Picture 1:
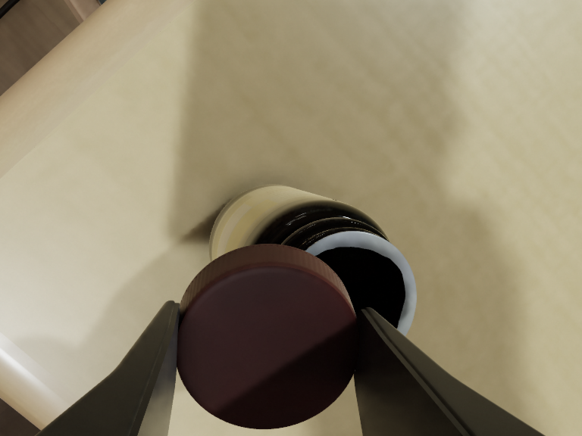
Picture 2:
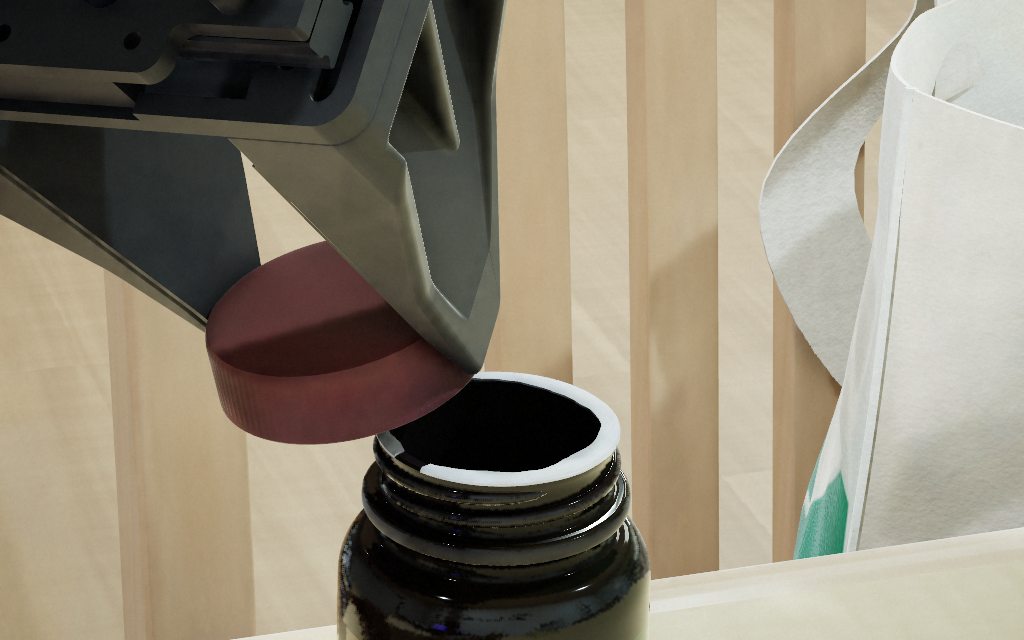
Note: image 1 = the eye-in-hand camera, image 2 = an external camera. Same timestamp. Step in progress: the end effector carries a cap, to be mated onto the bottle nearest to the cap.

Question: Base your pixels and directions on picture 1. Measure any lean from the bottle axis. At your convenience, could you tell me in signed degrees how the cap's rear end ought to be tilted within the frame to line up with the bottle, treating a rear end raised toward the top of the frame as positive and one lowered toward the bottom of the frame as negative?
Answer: +10°
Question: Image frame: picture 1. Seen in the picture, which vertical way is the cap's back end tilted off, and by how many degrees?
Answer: Down, 10°
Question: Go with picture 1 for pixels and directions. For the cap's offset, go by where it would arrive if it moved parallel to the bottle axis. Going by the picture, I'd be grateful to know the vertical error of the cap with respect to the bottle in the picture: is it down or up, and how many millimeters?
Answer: Down, 2.5 mm
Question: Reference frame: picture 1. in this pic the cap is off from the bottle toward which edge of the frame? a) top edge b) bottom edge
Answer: b
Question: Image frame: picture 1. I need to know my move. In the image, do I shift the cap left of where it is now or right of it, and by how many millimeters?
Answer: Right of it, 22.7 mm
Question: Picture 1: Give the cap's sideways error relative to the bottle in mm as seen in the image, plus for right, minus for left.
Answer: -22.7 mm
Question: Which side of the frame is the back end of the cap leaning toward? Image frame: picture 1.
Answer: Left
